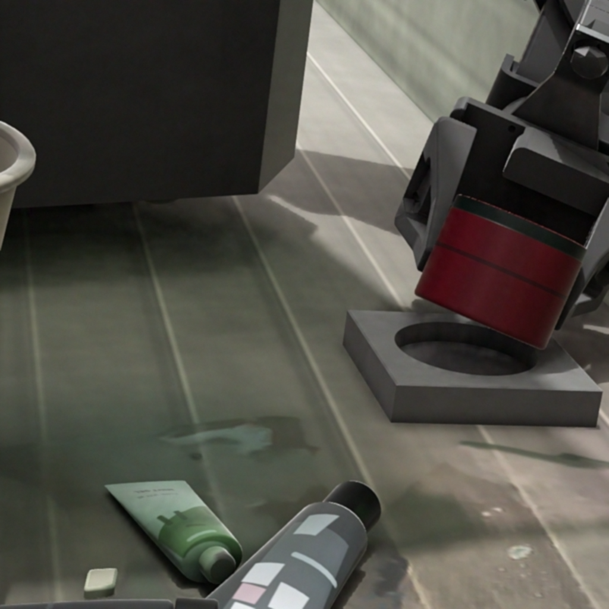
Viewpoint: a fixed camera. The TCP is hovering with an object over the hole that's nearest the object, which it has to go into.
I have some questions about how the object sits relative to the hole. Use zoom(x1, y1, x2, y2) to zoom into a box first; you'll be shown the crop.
zoom(270, 150, 590, 470)
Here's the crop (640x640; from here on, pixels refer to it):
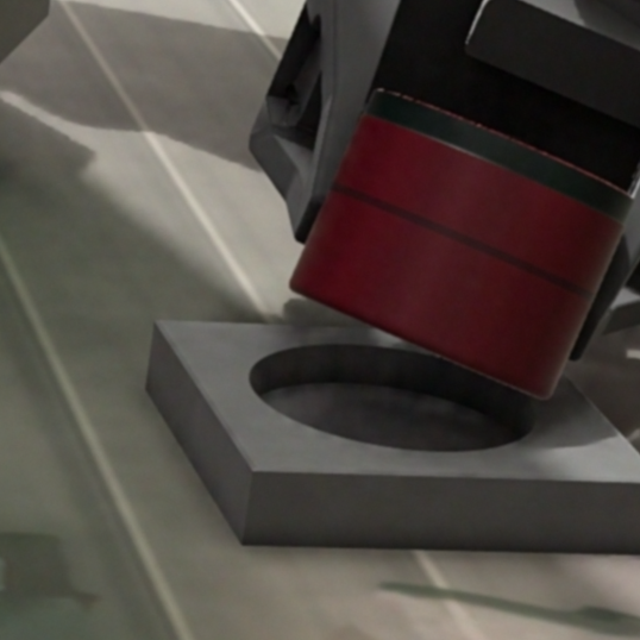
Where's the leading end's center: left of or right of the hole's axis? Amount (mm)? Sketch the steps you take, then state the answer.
Leading end at (416, 345), hole at (392, 396)
Gap along the axis ≈ 13.8 mm
Pushed straight in, it lands at (407, 400)
Its miss has a component of 15.8 px right
Scale that way ≈ 4.31 px/mm
Offset = 15.8 / 4.31 = 3.7 mm
So: 3.7 mm right
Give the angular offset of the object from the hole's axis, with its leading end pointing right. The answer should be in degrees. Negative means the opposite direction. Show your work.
Leading end at (416, 345)
50 mm back along its center line: (503, 147)
If it were straight, that would be at (449, 139)
The difference has a component of 54.3 px right
At about 4.39 px/mm, that's 54.3 / 4.39 = 12.4 mm
Its rear end leans asin(12.4 / 50) = 14° that way, so its leading end points left
So: -14
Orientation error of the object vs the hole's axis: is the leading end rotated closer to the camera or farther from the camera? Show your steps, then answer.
If it were straight, the object would be seen about 71° from end-on
It's seen about 90° from end-on
Its rear end leans 90 - 71 = 19° farther from the camera, so its leading end points closer to the camera
So: Closer
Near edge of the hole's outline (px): (383, 446)
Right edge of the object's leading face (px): (548, 402)
